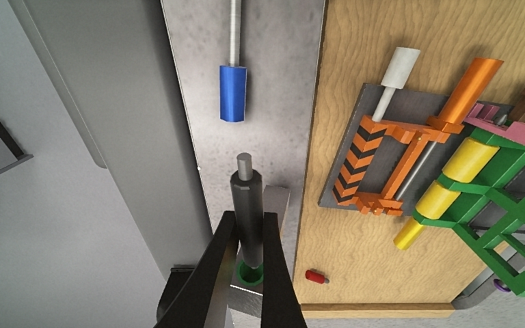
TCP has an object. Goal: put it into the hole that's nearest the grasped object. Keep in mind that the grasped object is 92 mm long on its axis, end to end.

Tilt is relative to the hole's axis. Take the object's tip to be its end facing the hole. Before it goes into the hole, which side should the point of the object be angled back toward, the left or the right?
It should be angled back toward the left.

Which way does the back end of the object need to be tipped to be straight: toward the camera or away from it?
The back end needs to be tipped away from the camera.

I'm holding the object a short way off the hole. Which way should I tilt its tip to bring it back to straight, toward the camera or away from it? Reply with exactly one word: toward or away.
toward

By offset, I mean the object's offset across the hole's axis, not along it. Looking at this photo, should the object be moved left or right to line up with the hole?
It should be moved left.
